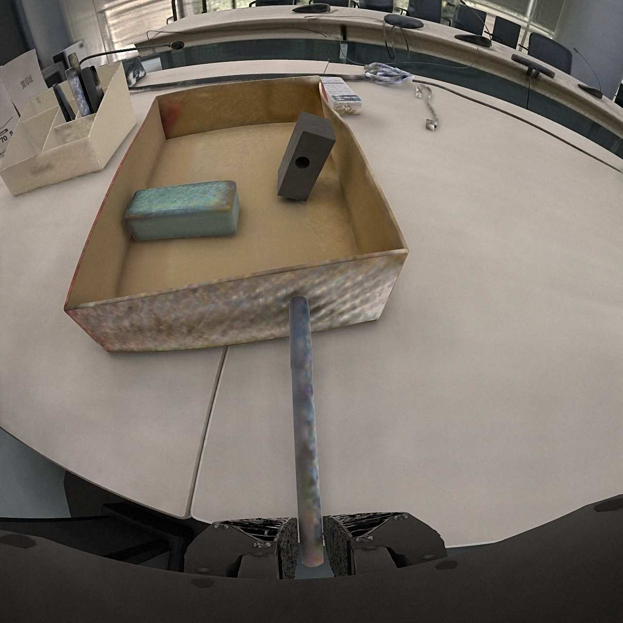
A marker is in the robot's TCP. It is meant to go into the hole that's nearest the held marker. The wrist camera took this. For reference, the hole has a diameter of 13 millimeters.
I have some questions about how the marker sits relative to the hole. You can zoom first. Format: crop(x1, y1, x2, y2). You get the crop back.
crop(130, 90, 430, 390)
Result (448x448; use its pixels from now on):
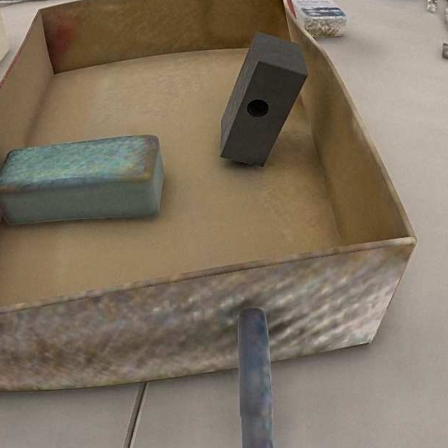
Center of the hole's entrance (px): (257, 108)
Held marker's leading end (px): (252, 313)
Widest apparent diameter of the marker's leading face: 27 px
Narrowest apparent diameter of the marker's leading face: 14 px
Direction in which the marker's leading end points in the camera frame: [-0.06, -0.86, 0.51]
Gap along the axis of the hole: 140 mm
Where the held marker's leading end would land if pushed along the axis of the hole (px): (245, 114)

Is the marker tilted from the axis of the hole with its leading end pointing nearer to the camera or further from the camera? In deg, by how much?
0.4 degrees further

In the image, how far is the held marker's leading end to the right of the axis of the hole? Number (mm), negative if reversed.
-8

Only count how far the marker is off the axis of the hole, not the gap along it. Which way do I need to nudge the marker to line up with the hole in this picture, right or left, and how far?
Right, 8 mm

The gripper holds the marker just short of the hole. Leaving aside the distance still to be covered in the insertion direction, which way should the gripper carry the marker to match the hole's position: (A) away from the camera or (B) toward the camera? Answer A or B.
B

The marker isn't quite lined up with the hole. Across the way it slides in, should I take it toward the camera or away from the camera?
toward
